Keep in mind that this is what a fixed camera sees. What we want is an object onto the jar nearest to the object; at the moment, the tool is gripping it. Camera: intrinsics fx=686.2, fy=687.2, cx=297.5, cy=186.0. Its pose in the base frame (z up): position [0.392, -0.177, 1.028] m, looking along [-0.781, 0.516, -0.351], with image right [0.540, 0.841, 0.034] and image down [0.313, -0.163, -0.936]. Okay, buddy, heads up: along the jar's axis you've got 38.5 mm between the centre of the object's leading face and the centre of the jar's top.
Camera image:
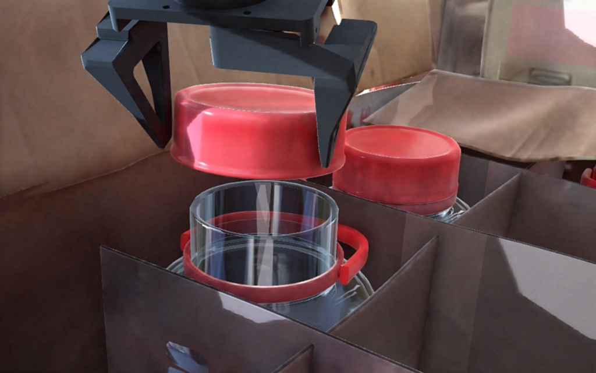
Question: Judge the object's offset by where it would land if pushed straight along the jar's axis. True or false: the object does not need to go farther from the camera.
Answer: False

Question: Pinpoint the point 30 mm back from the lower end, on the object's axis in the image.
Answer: (261, 107)

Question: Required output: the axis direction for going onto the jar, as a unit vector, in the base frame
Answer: [0.00, 0.00, -1.00]

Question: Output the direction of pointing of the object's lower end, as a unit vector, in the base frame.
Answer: [0.03, -0.06, -1.00]

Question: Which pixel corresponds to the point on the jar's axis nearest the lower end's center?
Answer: (265, 150)

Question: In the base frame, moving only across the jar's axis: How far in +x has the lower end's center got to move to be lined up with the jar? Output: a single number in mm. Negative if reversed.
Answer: -6

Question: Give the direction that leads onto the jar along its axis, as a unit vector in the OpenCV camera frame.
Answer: [-0.03, 0.94, 0.35]

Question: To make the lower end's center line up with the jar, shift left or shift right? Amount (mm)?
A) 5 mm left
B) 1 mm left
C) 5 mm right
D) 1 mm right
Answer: C

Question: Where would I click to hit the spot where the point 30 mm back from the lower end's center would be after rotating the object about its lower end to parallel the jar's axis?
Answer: (259, 108)

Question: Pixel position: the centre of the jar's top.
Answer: (264, 205)

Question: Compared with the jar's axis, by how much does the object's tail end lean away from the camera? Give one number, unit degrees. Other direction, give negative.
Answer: +3.2

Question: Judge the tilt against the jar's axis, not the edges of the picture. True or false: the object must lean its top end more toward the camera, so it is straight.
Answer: True

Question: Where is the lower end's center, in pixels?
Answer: (258, 154)

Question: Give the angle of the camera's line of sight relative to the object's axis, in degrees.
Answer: 75.2°

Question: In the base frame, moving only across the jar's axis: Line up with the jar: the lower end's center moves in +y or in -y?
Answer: +y

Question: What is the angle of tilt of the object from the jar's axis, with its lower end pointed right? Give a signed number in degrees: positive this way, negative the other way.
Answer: -2.1

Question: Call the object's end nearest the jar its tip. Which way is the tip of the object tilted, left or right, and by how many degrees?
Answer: Left, 2.1 degrees

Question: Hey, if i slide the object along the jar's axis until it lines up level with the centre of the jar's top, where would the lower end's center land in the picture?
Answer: (257, 210)

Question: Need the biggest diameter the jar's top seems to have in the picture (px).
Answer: 148 px

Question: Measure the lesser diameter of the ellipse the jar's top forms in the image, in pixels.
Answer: 56 px
